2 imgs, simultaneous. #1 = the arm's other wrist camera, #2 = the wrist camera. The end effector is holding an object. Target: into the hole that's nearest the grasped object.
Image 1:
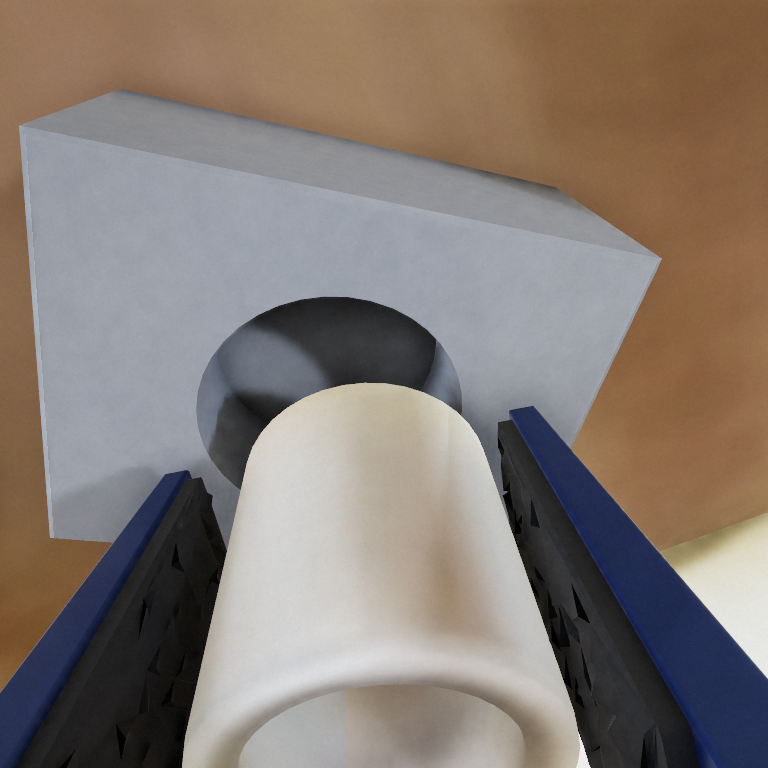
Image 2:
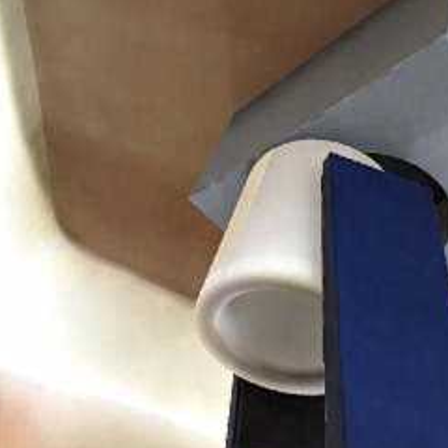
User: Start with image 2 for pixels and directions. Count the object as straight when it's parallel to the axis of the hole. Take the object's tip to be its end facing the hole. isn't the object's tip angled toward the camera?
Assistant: no

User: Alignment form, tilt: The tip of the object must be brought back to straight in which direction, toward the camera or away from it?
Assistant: The tip must be brought back 2° toward the camera.

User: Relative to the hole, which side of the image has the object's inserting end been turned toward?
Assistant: Left

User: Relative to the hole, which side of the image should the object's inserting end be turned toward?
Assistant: Right

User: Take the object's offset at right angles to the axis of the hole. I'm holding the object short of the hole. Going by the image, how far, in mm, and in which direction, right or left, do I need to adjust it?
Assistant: 14.5 mm, right

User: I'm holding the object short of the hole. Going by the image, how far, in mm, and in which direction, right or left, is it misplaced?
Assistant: 14.5 mm, left

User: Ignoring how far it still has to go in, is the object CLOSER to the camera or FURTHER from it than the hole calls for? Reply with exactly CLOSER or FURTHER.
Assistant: CLOSER
